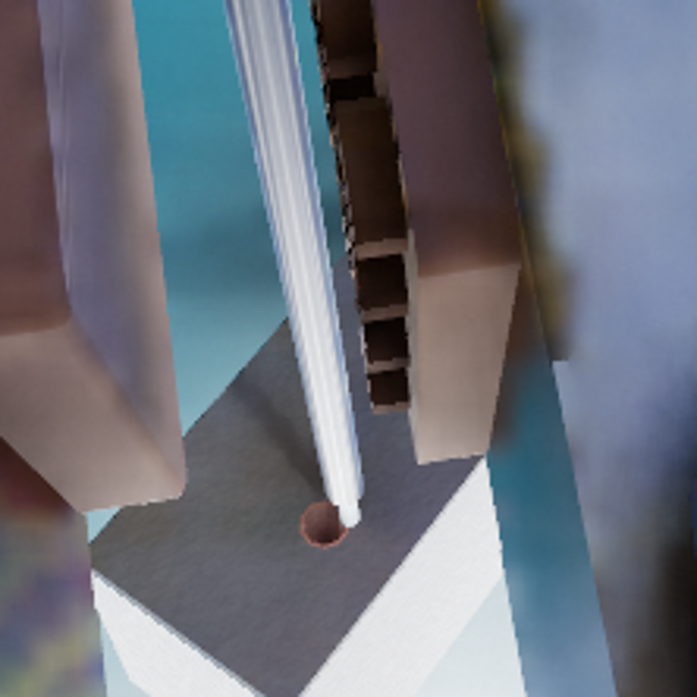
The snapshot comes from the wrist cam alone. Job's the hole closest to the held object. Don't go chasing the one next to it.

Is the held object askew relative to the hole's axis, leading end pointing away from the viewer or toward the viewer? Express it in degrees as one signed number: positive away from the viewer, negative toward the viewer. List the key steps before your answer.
Leading end at (349, 516)
50 mm back along its center line: (319, 347)
If it were straight, that would be at (307, 281)
The difference has a component of 63.6 px toward the viewer
At about 9.34 px/mm, that's 63.6 / 9.34 = 6.8 mm
Its rear end leans asin(6.8 / 50) = 8° that way, so its leading end points away from the viewer
Final answer: +8
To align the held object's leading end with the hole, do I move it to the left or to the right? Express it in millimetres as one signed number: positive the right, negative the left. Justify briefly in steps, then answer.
Leading end at (349, 516), hole at (324, 524)
Gap along the axis ≈ 1.1 mm
Pushed straight in, it lands at (350, 520)
Its miss has a component of 26.2 px to the right
Scale that way ≈ 8.77 px/mm
Offset = 26.2 / 8.77 = 3.0 mm
Final answer: -3.0
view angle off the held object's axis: 18°
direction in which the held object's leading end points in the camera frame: [0.04, 0.50, 0.87]
